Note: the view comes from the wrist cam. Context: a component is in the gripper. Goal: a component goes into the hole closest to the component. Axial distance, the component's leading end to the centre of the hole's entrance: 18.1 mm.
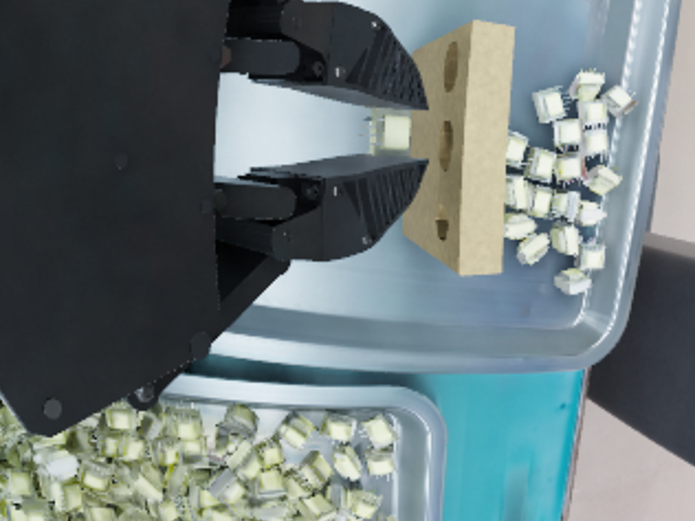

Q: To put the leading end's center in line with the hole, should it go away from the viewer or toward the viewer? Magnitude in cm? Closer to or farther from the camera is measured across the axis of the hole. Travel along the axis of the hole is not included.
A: Can't tell exactly from this view: probably between 0.3 cm away and 1.5 cm away. A closer look or another angle would help.
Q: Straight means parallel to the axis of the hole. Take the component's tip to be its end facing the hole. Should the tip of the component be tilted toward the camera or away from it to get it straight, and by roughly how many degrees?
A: Toward the camera, 8.3°
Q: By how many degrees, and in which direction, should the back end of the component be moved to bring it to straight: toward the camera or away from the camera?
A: 8.3°, away from the camera
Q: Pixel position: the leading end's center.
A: (408,133)
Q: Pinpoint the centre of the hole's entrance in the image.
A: (445,145)
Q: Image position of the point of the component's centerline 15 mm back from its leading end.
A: (371,131)
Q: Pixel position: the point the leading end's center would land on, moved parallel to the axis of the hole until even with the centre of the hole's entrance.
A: (452,136)
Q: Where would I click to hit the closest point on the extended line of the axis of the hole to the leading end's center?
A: (402,142)
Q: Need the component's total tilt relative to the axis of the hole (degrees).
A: 8.3°
